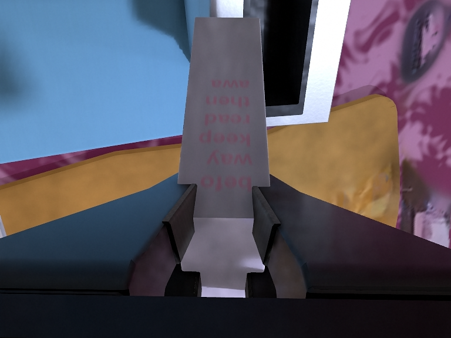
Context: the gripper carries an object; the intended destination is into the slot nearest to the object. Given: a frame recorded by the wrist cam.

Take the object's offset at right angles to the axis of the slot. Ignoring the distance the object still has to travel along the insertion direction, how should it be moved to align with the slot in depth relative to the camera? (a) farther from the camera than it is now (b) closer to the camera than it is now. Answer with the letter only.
a

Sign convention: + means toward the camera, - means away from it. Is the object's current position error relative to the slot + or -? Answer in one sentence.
The error is +.

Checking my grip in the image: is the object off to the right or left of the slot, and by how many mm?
Left, 20.1 mm

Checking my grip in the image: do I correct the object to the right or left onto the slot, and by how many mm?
Right, 20.1 mm

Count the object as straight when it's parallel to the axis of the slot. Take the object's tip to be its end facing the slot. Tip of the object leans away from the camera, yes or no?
No

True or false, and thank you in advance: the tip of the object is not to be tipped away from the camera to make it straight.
False

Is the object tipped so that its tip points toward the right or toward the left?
Its tip points toward the right.

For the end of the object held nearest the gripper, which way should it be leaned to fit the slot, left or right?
right

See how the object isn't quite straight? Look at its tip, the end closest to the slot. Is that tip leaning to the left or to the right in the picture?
Right
